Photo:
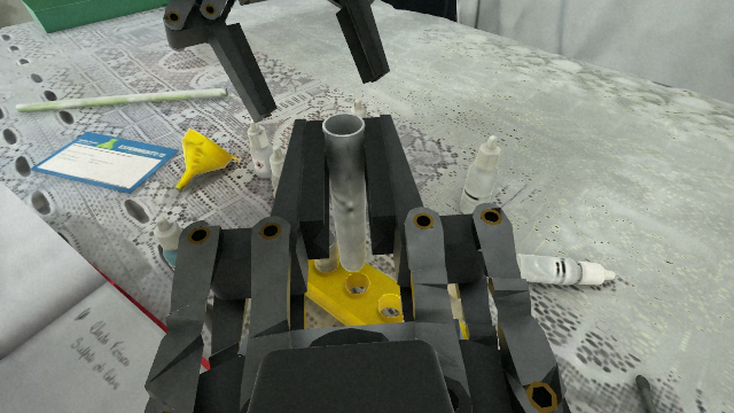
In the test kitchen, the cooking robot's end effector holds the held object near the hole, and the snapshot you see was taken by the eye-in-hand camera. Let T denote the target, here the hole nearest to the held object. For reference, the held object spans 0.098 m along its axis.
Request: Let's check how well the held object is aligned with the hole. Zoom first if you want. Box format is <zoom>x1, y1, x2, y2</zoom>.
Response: <zoom>270, 190, 420, 340</zoom>
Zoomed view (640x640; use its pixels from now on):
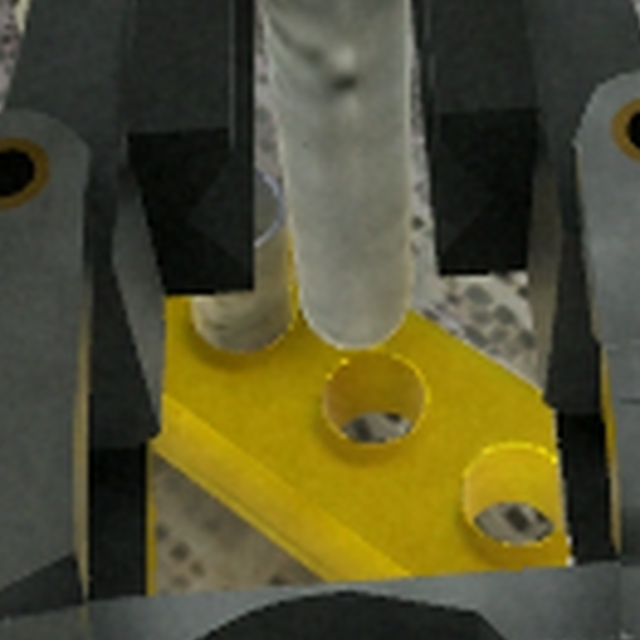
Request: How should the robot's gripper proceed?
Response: Shift the held object 1.8 mm to the right and 4.4 mm further from the camera. Then push it straight in.
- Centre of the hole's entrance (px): (374, 396)
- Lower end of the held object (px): (357, 315)
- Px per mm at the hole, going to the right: 6.4
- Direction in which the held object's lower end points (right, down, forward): [0.01, 0.69, 0.73]
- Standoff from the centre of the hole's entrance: 28.2 mm
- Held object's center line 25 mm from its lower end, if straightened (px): (349, 202)
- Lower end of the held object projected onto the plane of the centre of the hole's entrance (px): (364, 421)
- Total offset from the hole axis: 4.7 mm
